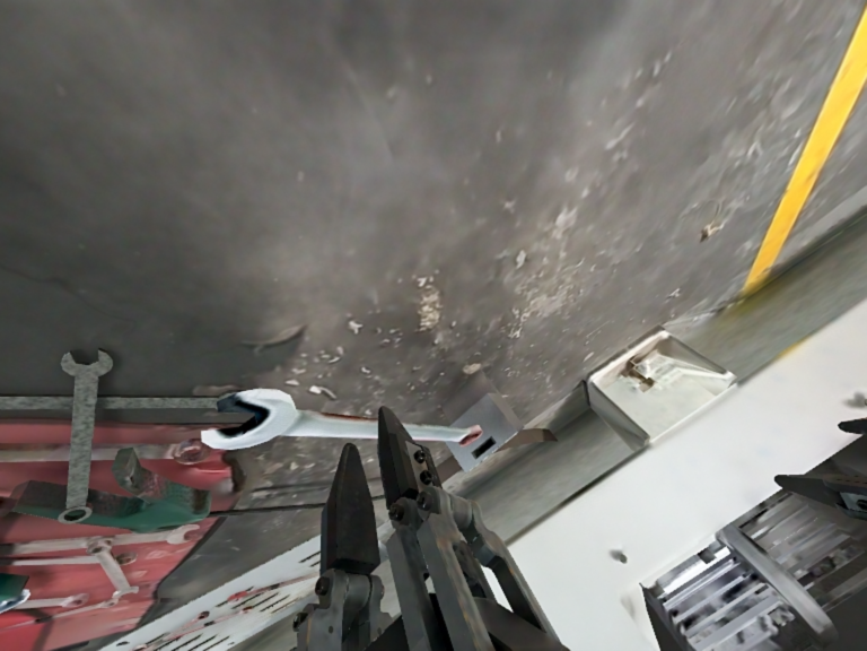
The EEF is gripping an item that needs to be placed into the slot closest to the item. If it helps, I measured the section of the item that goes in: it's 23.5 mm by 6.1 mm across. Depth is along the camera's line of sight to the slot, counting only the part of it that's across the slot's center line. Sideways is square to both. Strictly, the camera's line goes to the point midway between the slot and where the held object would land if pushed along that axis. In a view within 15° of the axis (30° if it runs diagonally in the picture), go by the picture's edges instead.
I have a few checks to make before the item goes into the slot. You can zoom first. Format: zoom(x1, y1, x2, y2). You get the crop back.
zoom(400, 380, 520, 500)
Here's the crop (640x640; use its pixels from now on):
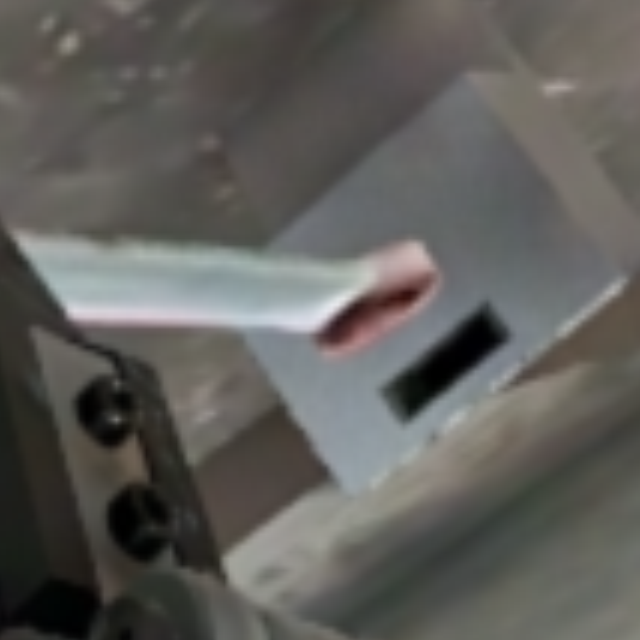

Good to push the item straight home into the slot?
Not yet. Tilt the item's tail end 10 degrees down in the image and 2 degrees towards the camera, pivoting on its leading end. Shift the item 13 mm down in the image and 10 mm away from the camera. Then push it straight in.

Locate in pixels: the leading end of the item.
(400, 301)

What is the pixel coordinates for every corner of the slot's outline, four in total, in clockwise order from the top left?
(387, 386), (480, 309), (503, 341), (409, 418)

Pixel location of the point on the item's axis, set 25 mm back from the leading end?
(335, 297)

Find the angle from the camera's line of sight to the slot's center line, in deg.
19

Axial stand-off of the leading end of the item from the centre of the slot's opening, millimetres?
Unclear at this size: about 22 to 57 mm. A closer look would settle it.

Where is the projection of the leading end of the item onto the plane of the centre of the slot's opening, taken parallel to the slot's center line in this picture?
(459, 277)
